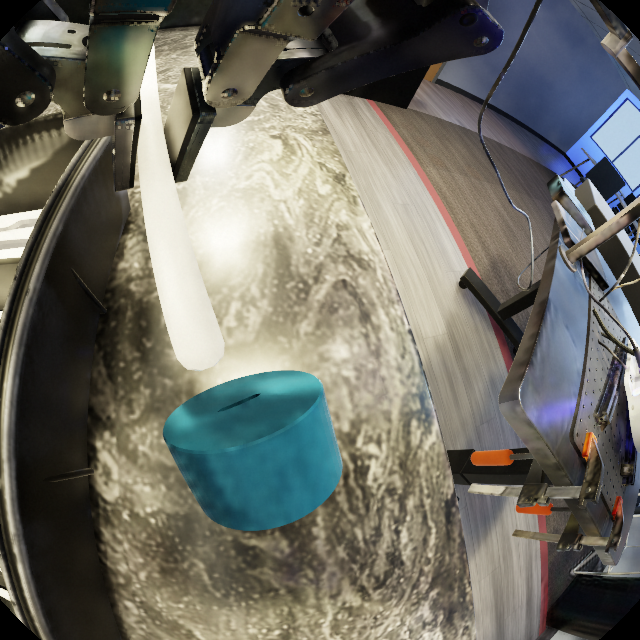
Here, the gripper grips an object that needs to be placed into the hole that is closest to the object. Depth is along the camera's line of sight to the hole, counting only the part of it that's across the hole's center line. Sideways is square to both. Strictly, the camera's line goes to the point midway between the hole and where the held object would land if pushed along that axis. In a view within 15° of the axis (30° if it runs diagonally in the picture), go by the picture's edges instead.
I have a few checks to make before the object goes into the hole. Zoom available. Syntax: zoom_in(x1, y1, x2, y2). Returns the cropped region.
zoom_in(80, 80, 470, 470)
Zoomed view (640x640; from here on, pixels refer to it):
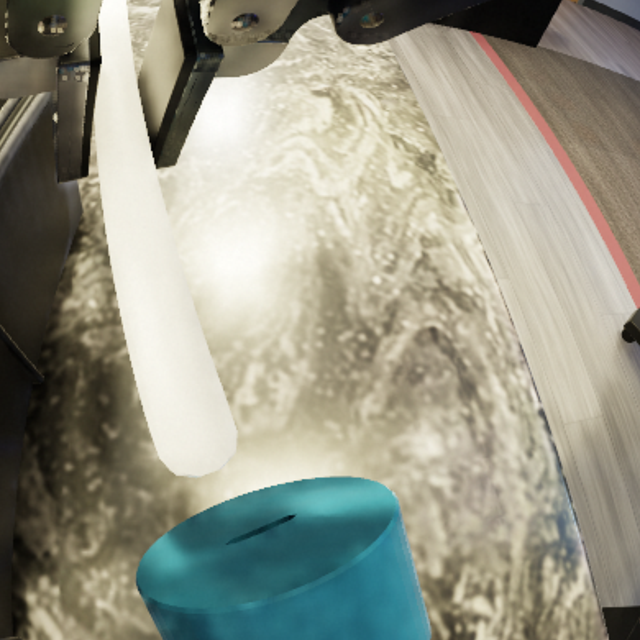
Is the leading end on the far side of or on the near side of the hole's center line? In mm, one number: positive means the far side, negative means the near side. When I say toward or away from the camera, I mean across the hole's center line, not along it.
-8.0
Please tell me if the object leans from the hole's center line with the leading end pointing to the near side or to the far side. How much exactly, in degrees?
14 deg to the near side
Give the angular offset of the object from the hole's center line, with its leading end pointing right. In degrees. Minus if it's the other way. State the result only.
4
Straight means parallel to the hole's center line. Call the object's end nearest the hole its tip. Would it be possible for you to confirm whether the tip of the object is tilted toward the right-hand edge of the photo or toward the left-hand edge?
It is tilted toward the right-hand edge.
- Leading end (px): (210, 473)
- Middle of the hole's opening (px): (262, 529)
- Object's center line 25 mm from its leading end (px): (156, 317)
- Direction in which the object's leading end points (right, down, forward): [0.37, 0.93, -0.02]
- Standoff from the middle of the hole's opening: 14.1 mm
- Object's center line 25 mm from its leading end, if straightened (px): (163, 306)
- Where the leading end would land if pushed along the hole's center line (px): (240, 556)
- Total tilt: 14 deg
